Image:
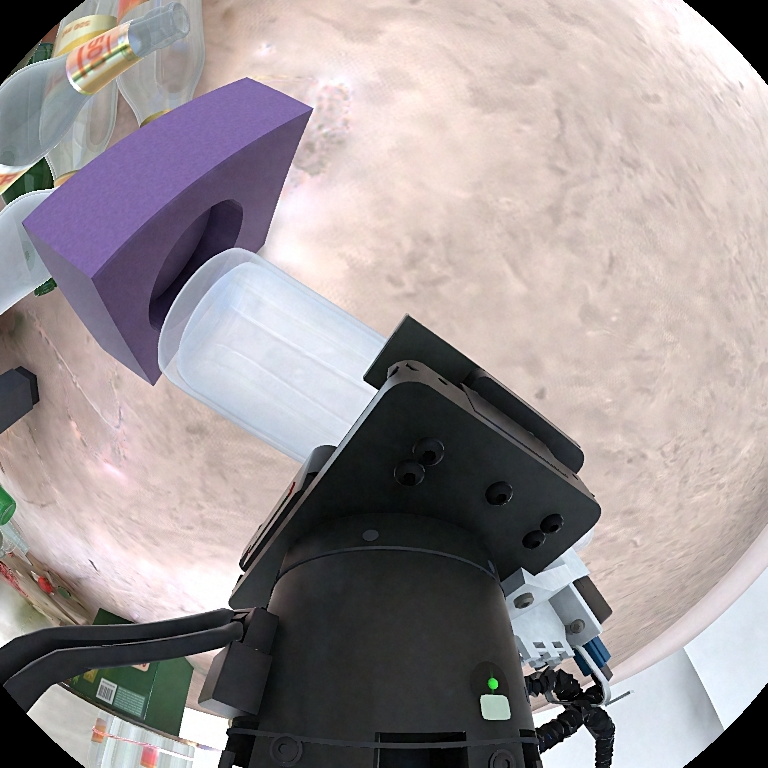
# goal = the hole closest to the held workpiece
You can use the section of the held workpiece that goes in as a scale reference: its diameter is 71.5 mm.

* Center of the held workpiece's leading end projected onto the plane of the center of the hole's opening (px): (178, 295)
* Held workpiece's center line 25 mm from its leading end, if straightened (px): (242, 336)
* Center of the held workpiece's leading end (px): (200, 309)
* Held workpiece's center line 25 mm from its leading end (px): (241, 336)

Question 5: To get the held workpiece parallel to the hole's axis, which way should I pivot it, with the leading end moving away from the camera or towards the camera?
Towards

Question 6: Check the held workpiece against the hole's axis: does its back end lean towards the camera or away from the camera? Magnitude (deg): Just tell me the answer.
4° towards
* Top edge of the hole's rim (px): (242, 206)
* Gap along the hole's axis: 13.8 mm
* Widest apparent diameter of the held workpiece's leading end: 140 px
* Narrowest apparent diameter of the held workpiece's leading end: 49 px
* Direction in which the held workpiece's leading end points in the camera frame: [-0.82, -0.53, -0.21]
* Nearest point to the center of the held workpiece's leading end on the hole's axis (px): (219, 280)
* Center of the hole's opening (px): (198, 267)
